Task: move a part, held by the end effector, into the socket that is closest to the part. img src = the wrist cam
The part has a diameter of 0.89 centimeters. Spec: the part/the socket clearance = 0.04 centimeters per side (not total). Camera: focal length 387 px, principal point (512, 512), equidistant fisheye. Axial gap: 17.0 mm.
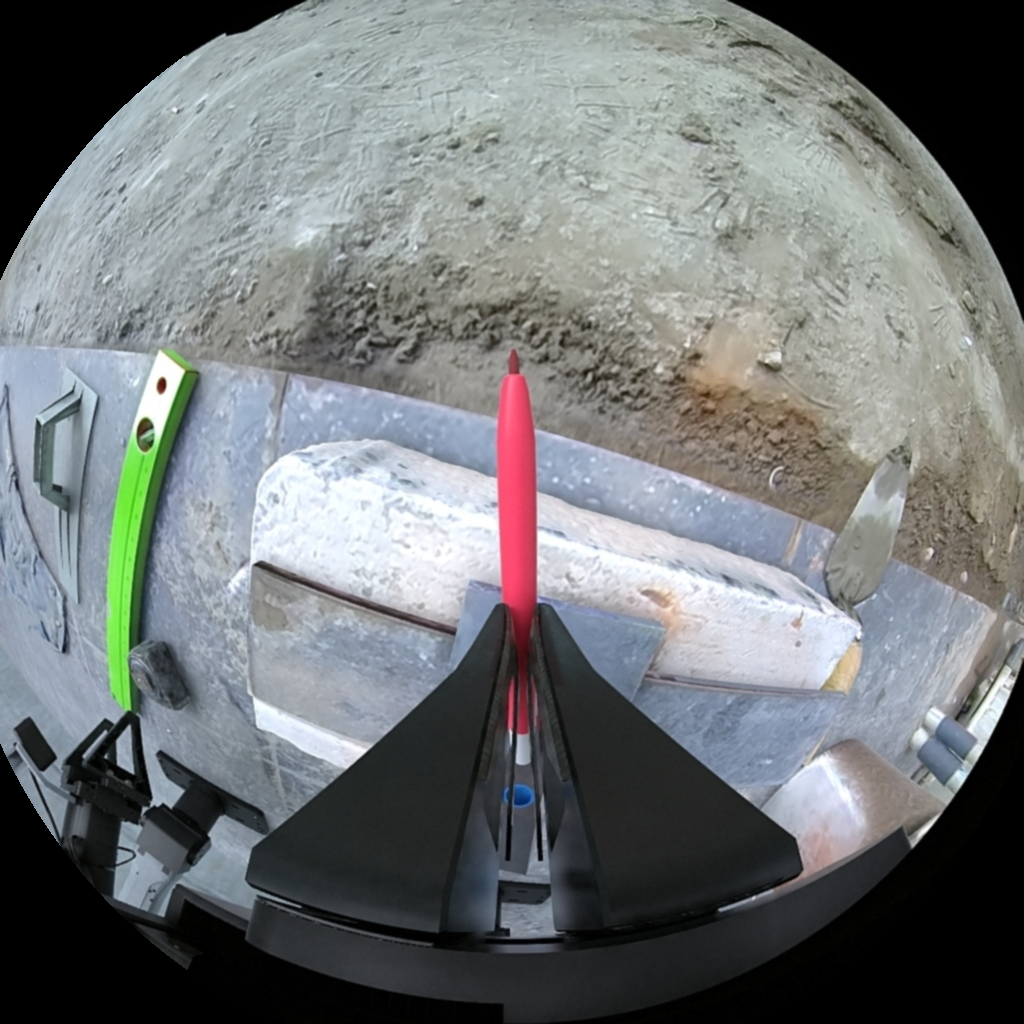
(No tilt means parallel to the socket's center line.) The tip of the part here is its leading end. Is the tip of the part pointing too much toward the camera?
No

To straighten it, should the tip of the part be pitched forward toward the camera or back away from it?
The tip should be pitched forward toward the camera.

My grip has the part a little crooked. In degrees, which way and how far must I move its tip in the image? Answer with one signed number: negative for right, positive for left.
3°

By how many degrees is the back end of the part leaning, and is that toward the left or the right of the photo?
3°, toward the left.

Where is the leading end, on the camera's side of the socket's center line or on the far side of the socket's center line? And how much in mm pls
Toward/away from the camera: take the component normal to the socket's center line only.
far side, 5.8 mm

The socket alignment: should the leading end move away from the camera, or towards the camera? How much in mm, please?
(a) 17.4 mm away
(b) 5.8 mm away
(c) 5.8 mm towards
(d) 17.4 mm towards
c

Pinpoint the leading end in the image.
(522, 757)

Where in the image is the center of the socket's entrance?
(518, 795)

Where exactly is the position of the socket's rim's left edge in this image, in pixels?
(505, 794)

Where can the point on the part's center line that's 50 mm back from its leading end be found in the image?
(521, 659)

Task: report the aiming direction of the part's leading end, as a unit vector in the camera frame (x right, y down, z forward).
[0.03, 0.94, 0.33]

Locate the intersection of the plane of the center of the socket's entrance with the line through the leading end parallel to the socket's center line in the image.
(519, 784)

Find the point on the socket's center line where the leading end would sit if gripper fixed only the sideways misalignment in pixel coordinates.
(521, 769)

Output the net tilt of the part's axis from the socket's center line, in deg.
8°

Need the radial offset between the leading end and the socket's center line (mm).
5.8 mm
